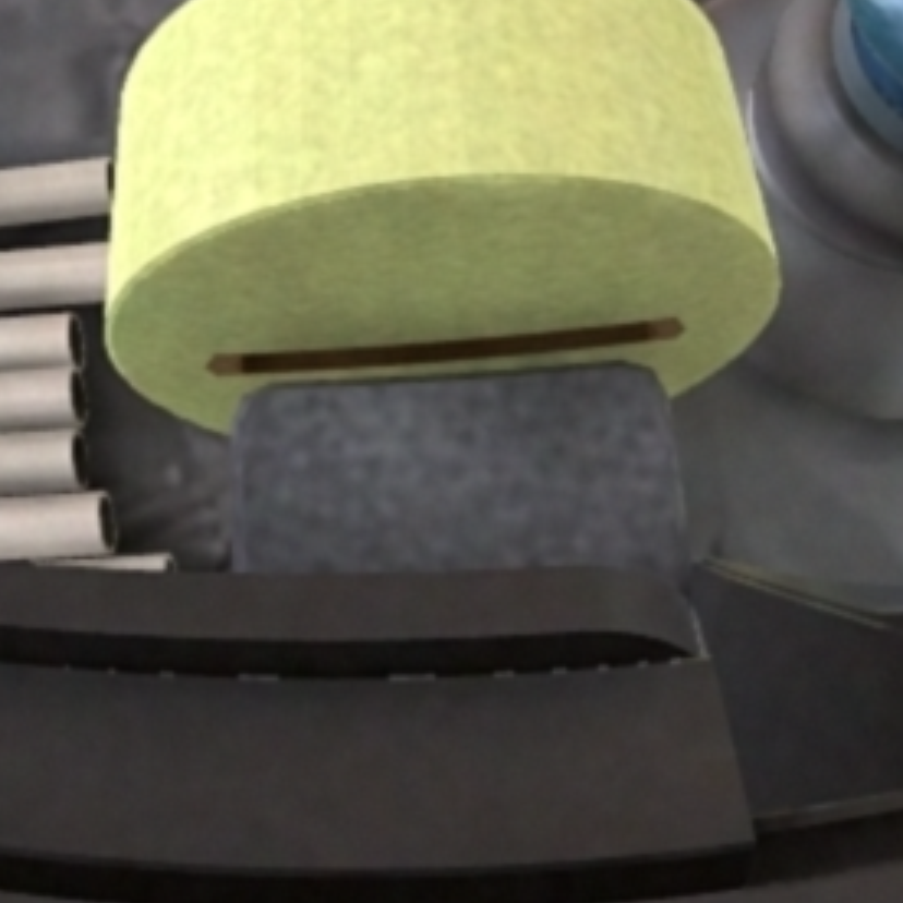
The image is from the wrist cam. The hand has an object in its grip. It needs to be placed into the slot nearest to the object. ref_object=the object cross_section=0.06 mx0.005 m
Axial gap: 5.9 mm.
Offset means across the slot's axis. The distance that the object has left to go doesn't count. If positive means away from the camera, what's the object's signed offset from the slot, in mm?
-6.2 mm
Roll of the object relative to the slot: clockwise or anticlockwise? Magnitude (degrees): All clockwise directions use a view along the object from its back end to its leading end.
1.3° clockwise
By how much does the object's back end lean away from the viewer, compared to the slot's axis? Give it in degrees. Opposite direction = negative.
5.4
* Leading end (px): (448, 372)
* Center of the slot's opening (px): (446, 351)
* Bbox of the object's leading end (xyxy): [248, 354, 644, 385]
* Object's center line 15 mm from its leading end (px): (456, 477)
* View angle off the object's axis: 73.3°
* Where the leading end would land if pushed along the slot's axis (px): (444, 334)
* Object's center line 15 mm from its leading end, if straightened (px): (457, 474)
